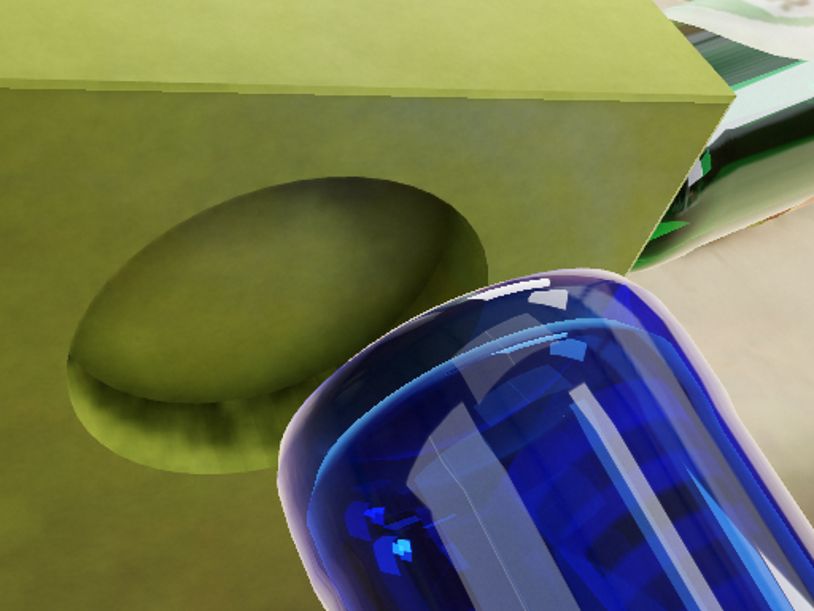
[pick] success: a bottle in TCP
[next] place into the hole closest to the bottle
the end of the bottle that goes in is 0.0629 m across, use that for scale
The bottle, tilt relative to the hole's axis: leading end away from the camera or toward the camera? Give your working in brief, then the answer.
Leading end at (455, 374)
30 mm back along its center line: (553, 560)
If it were straight, that would be at (543, 548)
The difference has a component of 19.1 px away from the camera
At about 3.23 px/mm, that's 19.1 / 3.23 = 5.9 mm
Its tail end leans asin(5.9 / 30) = 11° that way, so its leading end points toward the camera
=> Toward

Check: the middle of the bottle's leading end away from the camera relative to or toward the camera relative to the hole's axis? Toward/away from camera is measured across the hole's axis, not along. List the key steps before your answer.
Leading end at (455, 374), hole at (283, 341)
Gap along the axis ≈ 9.7 mm
Pushed straight in, it lands at (430, 326)
Its miss has a component of 45.3 px away from the camera
Scale that way ≈ 3.92 px/mm
Offset = 45.3 / 3.92 = 11.6 mm
=> Away

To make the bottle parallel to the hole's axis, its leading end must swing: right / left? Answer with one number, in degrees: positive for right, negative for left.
+2
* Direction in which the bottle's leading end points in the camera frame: [-0.34, -0.77, 0.54]
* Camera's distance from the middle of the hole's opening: 18.4 cm
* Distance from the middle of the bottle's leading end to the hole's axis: 24.2 mm
